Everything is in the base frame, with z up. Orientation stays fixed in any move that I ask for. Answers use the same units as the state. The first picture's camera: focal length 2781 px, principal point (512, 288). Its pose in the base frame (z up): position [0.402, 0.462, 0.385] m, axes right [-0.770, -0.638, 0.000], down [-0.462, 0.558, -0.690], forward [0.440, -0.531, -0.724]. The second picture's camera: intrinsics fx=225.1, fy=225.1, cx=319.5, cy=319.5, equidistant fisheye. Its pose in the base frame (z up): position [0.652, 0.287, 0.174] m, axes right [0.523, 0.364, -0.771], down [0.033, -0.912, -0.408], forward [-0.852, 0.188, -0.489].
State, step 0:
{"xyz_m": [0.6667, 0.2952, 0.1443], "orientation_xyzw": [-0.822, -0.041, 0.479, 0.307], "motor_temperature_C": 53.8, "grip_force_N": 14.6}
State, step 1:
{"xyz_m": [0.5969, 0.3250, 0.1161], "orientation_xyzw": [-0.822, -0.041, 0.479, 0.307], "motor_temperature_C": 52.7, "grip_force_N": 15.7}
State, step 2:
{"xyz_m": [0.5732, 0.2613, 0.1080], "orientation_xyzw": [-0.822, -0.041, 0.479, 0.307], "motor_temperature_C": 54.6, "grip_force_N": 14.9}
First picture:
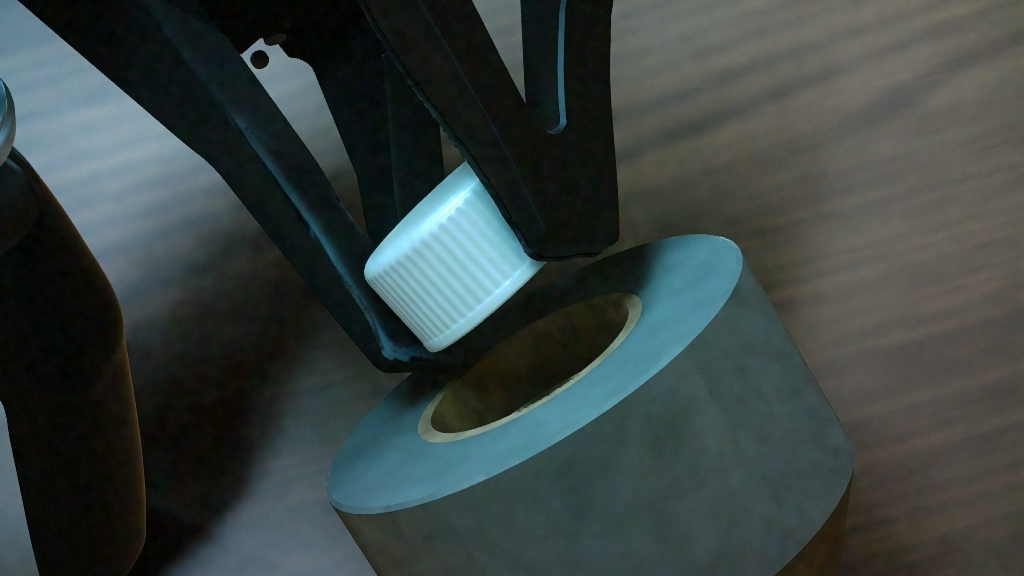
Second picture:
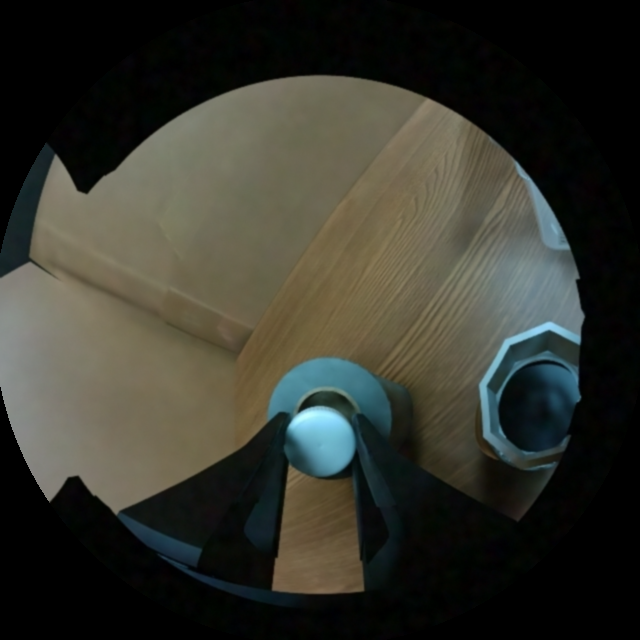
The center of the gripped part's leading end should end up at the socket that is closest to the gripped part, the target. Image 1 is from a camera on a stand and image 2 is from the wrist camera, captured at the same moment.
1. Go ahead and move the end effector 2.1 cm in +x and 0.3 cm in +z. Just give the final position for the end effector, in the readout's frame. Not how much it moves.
[0.5942, 0.2613, 0.1110]
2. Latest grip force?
14.9 N
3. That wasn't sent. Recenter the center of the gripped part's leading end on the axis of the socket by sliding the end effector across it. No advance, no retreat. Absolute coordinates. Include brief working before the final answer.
Now at [0.5732, 0.2613, 0.1080]
Move by [-0.0015, 0.0064, 0.0013]
x: 0.5732 - 0.0015 = 0.5717
y: 0.2613 + 0.0064 = 0.2677
z: 0.1080 + 0.0013 = 0.1093
Answer: [0.5717, 0.2677, 0.1093]
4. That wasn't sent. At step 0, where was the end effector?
[0.6667, 0.2952, 0.1443]
